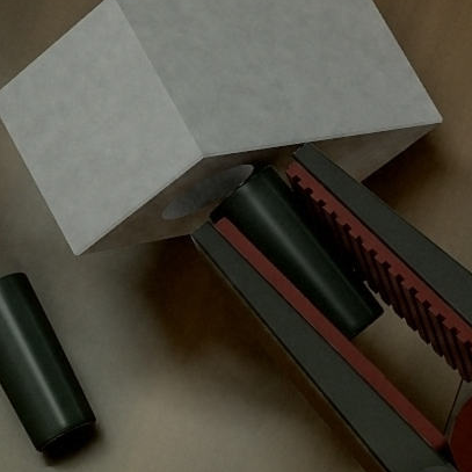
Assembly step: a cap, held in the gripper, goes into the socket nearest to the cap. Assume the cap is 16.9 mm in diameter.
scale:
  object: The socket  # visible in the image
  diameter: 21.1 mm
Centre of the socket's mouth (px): [207, 192]
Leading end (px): [239, 190]
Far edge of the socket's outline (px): [213, 202]
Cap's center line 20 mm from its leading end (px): [301, 267]
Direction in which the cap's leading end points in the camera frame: [-0.63, -0.77, 0.11]
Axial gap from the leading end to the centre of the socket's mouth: 2.4 mm
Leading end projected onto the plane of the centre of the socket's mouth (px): [233, 180]
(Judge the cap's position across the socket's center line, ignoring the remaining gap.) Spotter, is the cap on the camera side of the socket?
No
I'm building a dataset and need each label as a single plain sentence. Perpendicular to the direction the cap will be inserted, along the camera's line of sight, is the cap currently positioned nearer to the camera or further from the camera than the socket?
It is positioned further from the camera.
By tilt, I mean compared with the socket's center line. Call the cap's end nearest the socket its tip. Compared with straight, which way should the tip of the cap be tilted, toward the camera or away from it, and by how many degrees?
Away from the camera, 8°
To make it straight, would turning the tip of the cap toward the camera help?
No
